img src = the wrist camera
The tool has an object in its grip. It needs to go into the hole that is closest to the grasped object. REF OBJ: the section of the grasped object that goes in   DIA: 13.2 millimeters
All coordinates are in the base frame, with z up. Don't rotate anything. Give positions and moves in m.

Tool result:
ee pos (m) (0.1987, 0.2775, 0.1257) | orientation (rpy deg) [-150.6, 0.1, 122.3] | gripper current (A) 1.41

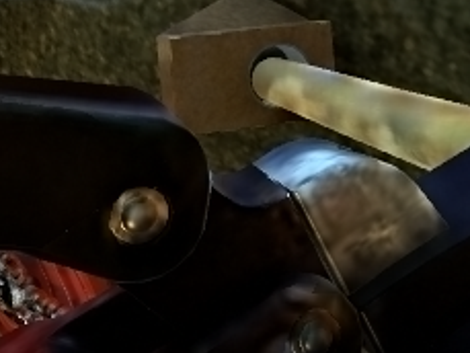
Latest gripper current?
1.41 A
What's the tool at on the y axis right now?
0.2775 m
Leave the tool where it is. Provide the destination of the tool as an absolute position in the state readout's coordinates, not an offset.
(0.1987, 0.2775, 0.1257)
